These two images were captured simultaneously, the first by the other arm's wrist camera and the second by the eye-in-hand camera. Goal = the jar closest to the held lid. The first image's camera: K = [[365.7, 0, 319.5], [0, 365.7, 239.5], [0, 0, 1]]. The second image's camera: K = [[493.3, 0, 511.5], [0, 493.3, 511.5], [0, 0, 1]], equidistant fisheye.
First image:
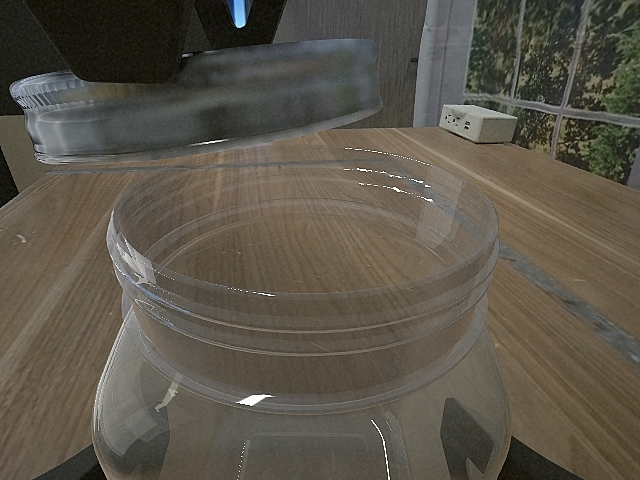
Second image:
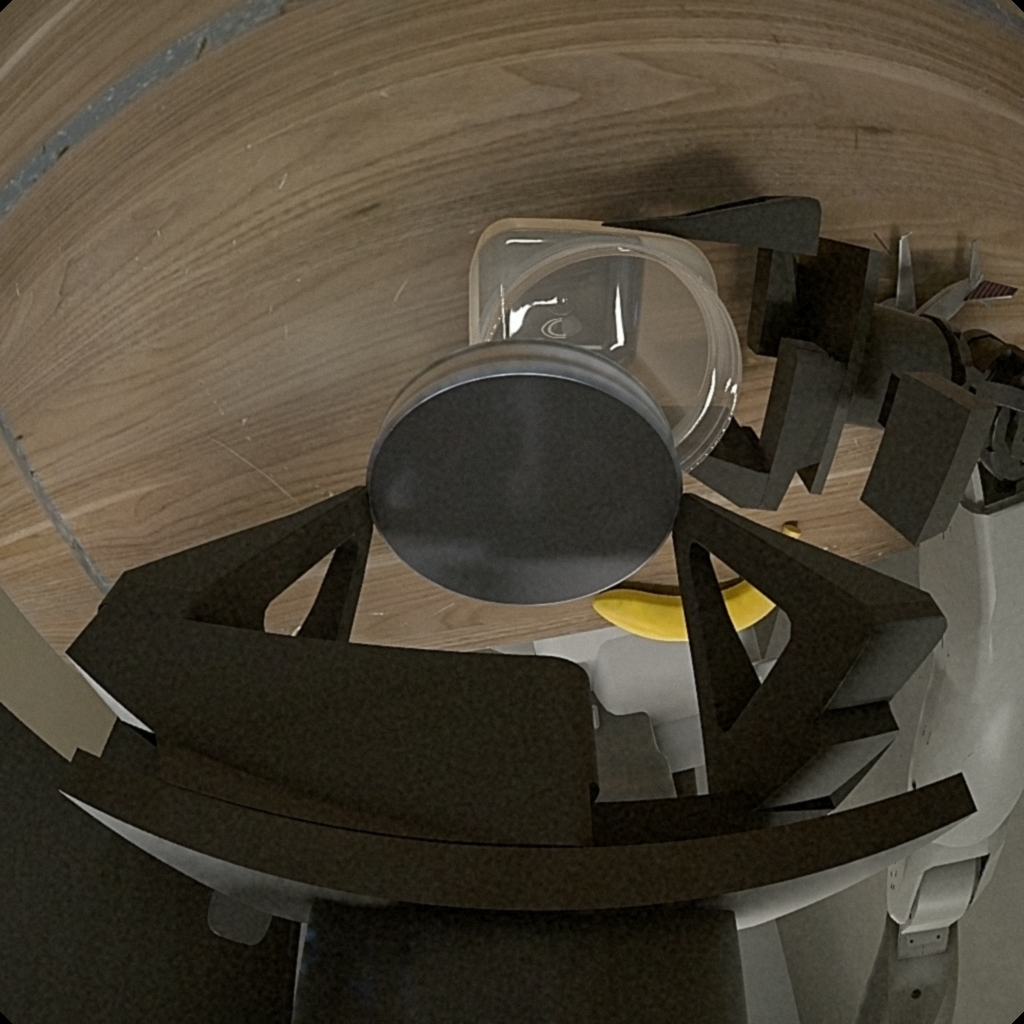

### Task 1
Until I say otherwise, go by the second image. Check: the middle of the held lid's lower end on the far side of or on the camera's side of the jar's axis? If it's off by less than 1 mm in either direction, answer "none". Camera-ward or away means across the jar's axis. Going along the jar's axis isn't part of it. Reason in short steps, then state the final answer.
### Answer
The second image: leading end at (524, 476), jar at (617, 389)
The first image: leading end at (223, 124), jar at (307, 188)
Let g be the gap along the axis, d the offset away from the second image's camera, and s the offset to the right in the second image
s ≈ -32.6 mm
In the second image it looks 7.8 mm out along the axis: 0.43 g + 0.87 d + 0.24 s = 7.8
In the first image it looks 17.0 mm out along the axis: 0.94 g - 0.11 d - 0.34 s = 17.0
Solving: g = 7.9 mm, d = 14.0 mm
Final answer: far side
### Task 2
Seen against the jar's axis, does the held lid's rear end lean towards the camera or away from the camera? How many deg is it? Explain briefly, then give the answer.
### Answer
Leading end at (524, 476)
10 mm back along its center line: (524, 500)
If it were straight, that would be at (526, 496)
The difference has a component of 3.3 px away from the camera
At about 3.1 px/mm, that's 3.3 / 3.1 = 1.1 mm
Its rear end leans asin(1.1 / 10) = 6° that way, so its leading end points towards the camera
Final answer: away, 6°
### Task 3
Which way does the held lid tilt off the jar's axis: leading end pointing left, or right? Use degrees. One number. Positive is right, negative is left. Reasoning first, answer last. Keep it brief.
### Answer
Leading end at (524, 476)
10 mm back along its center line: (524, 500)
If it were straight, that would be at (526, 496)
The difference has a component of 3.9 px left
At about 3.69 px/mm, that's 3.9 / 3.69 = 1.1 mm
Its rear end leans asin(1.1 / 10) = 6° that way, so its leading end points right
Final answer: 6
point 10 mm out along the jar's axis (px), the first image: (307, 142)
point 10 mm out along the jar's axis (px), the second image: (625, 403)
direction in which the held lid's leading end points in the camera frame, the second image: [0.03, -0.69, 0.72]
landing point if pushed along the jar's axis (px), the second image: (522, 462)
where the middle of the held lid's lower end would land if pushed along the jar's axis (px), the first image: (226, 153)
